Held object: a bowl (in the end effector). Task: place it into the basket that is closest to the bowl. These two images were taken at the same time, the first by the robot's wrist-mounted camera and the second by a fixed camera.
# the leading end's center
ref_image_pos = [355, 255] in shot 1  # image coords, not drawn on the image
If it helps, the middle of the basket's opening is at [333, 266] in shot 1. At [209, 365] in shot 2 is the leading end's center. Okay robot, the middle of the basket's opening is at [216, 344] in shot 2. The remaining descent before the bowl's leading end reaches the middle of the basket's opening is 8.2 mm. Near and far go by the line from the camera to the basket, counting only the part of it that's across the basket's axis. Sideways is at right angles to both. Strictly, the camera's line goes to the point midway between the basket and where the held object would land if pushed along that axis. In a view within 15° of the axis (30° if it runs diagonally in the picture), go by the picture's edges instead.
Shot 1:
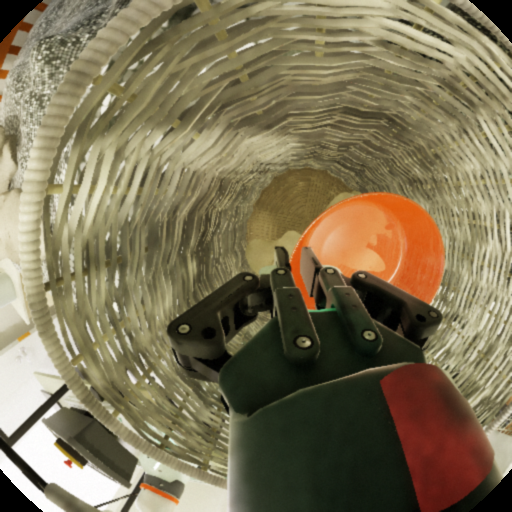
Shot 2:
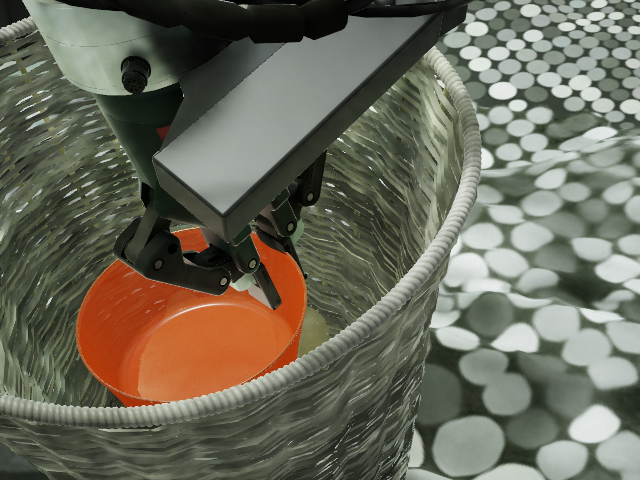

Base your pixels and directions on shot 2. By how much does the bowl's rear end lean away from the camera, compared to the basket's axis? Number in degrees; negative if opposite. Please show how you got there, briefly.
Leading end at [209, 365]
30 mm back along its center line: [197, 329]
If it were straight, that would be at [204, 329]
The difference has a component of 1.5 px away from the camera
At about 1.48 px/mm, that's 1.5 / 1.48 = 1.0 mm
Its rear end leans asin(1.0 / 30) = 2° that way, so its leading end points toward the camera
Final answer: 2

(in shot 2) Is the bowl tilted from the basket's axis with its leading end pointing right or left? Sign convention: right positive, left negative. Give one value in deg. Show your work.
Leading end at [209, 365]
30 mm back along its center line: [197, 329]
If it were straight, that would be at [204, 329]
The difference has a component of 6.4 px left
At about 1.95 px/mm, that's 6.4 / 1.95 = 3.3 mm
Its rear end leans asin(3.3 / 30) = 6° that way, so its leading end points right
Final answer: 6

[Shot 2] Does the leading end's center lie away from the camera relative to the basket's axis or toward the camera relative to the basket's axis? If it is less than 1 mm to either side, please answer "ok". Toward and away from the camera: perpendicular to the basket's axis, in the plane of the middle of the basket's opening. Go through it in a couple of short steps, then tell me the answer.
Shot 2: leading end at [209, 365], basket at [216, 344]
Shot 1: leading end at [355, 255], basket at [333, 266]
Let g be the gap along the axis, d the offset away from shot 2's camera, and s the offset to the right in shot 2
s ≈ -5.3 mm
In shot 2 it looks -11.1 mm out along the axis: 0.64 g + 0.77 d + 0.01 s = -11.1
In shot 1 it looks 21.1 mm across the axis (right is positive): -0.88 d - 0.47 s = 21.1
Solving: g = 8.2 mm, d = -21.1 mm
Final answer: toward
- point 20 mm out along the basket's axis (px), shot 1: [336, 275]
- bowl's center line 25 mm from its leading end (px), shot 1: [364, 268]
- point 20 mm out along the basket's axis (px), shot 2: [213, 320]
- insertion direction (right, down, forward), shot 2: [0.01, 0.70, 0.71]
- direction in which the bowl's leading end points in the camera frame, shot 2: [0.12, 0.71, 0.69]
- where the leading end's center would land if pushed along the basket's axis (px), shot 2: [210, 375]
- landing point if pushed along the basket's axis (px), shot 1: [353, 253]
